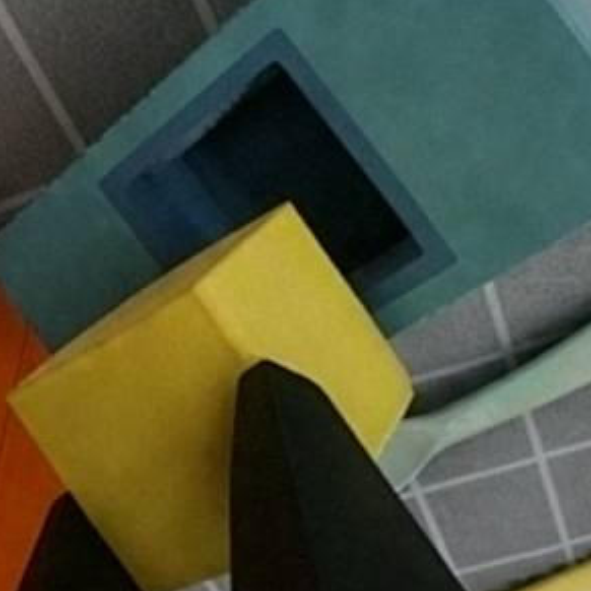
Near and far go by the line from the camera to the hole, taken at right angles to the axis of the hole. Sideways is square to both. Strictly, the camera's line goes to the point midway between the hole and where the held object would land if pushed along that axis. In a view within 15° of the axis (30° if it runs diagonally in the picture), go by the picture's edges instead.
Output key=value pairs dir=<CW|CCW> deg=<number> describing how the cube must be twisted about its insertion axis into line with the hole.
dir=CCW deg=4

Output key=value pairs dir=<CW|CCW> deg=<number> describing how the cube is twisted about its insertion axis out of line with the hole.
dir=CW deg=4

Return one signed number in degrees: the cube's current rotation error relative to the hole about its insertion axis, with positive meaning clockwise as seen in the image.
4

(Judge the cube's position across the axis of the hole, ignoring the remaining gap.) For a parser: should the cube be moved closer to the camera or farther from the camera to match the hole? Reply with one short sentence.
It should be moved closer to the camera.

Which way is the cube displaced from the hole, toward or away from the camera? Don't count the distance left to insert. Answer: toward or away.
away

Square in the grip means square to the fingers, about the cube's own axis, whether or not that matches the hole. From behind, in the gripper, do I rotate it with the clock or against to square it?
against

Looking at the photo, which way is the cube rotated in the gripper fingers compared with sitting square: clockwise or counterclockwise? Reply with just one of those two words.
clockwise

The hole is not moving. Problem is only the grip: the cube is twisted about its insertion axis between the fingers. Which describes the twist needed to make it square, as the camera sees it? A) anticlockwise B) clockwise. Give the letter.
A

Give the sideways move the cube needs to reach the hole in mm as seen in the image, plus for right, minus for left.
-13.3 mm

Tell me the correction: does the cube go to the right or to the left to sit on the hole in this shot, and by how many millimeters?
To the left, 13.3 millimeters

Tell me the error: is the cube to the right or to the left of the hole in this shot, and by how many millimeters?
To the right, 13.3 millimeters
